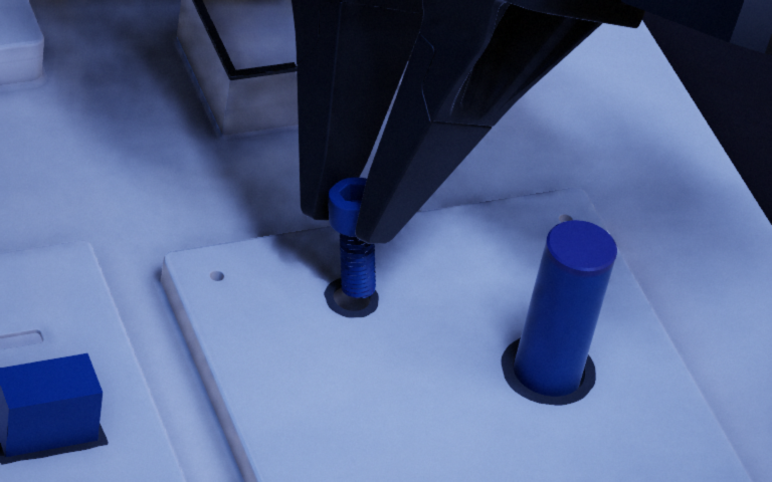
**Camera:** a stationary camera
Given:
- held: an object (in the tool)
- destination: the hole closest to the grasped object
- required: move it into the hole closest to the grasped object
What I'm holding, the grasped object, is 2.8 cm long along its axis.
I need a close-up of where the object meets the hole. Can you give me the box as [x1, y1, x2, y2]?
[270, 160, 450, 340]
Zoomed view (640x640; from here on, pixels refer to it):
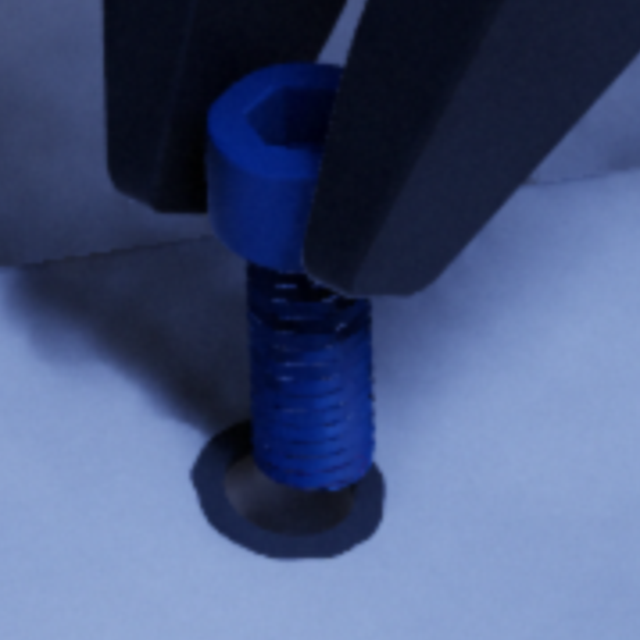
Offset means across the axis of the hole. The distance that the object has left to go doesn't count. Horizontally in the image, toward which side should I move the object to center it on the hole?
The left.
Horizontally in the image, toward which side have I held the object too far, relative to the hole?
The right.
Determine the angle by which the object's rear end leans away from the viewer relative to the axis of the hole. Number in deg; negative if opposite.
5.4
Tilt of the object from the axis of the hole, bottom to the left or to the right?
right
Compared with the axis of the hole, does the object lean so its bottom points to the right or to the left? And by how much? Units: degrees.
10.1 deg right
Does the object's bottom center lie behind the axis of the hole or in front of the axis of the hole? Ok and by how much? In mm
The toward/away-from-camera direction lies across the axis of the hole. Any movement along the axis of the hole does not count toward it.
2 mm behind
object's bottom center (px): (314, 457)
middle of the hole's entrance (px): (289, 487)
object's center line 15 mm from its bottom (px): (308, 279)
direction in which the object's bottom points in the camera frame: [0.02, 0.79, 0.62]
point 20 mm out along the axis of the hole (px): (331, 274)
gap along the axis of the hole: 1 mm
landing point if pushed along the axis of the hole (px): (311, 473)
